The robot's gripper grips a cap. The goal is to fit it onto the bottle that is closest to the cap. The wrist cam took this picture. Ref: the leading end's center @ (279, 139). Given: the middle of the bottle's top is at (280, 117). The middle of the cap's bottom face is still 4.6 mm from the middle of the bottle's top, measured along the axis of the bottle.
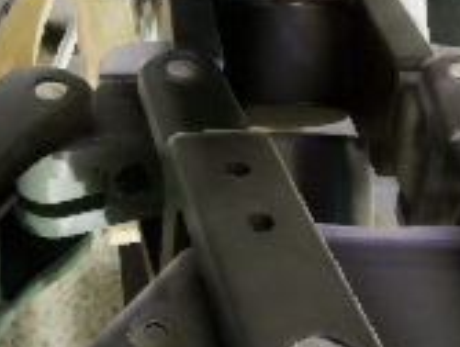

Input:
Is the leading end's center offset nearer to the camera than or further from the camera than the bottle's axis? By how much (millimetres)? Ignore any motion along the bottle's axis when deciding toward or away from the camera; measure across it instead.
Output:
Can't tell exactly from this view: somewhere between 14 mm nearer and 2 mm nearer. A closer look or another angle would help.

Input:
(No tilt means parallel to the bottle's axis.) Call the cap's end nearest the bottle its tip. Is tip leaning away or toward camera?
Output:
toward

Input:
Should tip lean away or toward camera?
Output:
away
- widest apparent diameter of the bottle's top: 139 px
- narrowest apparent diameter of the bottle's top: 25 px
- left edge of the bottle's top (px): (210, 117)
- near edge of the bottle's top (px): (280, 103)
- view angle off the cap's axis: 85 deg
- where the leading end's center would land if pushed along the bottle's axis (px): (279, 112)
